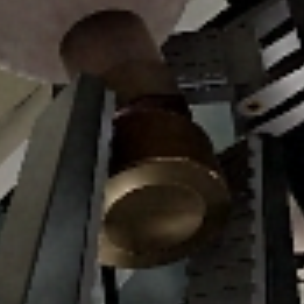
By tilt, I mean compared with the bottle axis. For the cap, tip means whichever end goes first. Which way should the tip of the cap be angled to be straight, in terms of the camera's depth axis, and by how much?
Toward the camera, 17°
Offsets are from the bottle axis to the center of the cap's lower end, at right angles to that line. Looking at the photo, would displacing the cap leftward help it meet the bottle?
No
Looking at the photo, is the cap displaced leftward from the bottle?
Yes
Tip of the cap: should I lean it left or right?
Left.
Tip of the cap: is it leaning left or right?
Right.
